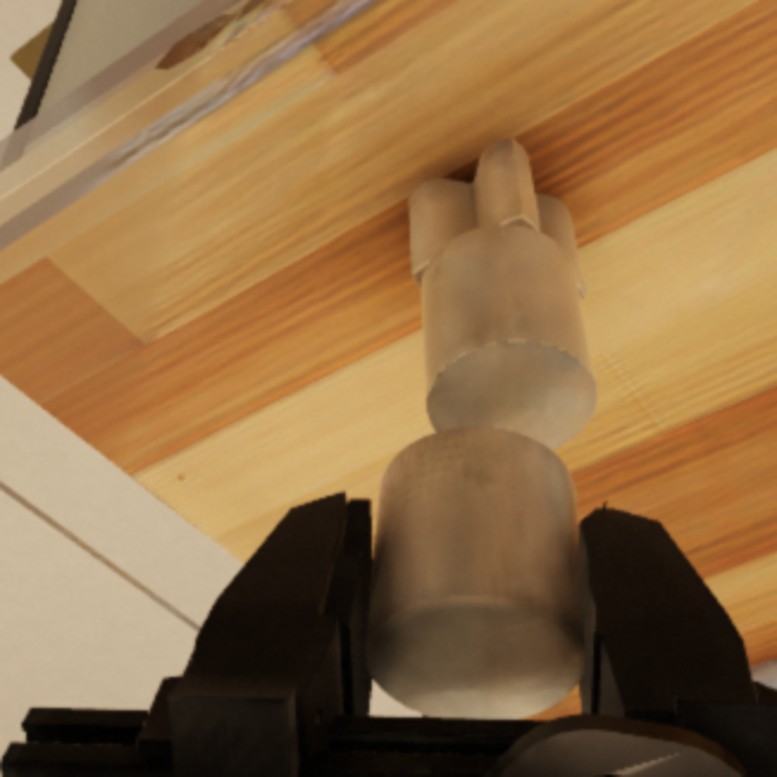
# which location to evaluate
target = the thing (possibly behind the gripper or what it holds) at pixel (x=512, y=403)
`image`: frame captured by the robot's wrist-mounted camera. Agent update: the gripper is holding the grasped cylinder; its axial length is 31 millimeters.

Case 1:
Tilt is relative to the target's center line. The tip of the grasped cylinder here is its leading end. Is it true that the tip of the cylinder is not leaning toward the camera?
Yes
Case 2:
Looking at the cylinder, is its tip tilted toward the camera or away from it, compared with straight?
away
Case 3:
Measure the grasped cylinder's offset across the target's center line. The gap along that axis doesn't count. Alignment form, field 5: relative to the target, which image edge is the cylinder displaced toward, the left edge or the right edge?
Left edge
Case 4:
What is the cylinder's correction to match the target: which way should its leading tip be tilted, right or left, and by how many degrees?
Left, 4 degrees
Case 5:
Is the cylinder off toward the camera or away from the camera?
toward the camera
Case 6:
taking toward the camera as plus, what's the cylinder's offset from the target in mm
+8 mm
